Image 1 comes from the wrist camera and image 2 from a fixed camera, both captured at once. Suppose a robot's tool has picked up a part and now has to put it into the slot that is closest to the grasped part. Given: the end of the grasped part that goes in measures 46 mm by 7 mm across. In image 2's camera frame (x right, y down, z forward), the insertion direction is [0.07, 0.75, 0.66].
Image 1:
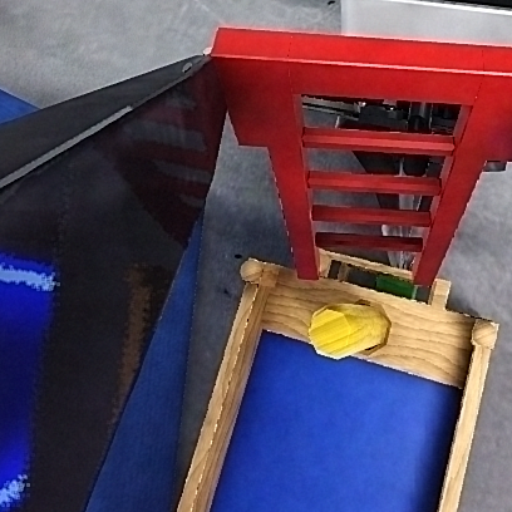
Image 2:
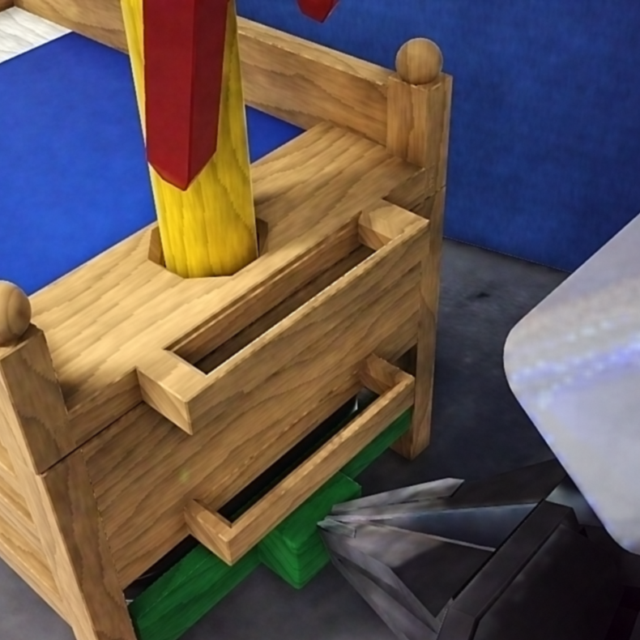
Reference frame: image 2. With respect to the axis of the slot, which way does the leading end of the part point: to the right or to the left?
Left
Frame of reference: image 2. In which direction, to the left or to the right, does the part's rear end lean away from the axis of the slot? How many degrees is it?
Right, 8°
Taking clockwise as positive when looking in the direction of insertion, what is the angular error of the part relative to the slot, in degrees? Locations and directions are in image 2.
-14°
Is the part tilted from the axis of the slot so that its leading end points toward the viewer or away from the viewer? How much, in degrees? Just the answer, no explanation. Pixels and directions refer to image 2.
Away, 21°
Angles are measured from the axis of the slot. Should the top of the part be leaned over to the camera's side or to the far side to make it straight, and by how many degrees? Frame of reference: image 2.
To the far side, 21 degrees.
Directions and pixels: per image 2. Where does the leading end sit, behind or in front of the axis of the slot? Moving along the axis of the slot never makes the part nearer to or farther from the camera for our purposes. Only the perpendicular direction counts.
In front
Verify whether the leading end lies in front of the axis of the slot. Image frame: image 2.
Yes
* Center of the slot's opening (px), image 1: (376,279)
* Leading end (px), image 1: (365,278)
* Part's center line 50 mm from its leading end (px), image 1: (372,206)
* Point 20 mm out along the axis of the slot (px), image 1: (367,275)
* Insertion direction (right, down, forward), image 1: [0.18, 0.20, 0.96]
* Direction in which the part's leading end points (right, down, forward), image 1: [-0.05, 0.50, 0.87]
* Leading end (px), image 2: (253,89)
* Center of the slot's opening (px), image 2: (290,285)
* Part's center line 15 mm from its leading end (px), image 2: (262,12)
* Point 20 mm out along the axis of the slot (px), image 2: (283,189)
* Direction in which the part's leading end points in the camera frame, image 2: [-0.10, 0.48, 0.87]
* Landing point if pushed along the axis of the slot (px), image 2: (270,291)
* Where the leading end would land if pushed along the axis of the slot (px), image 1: (383,284)
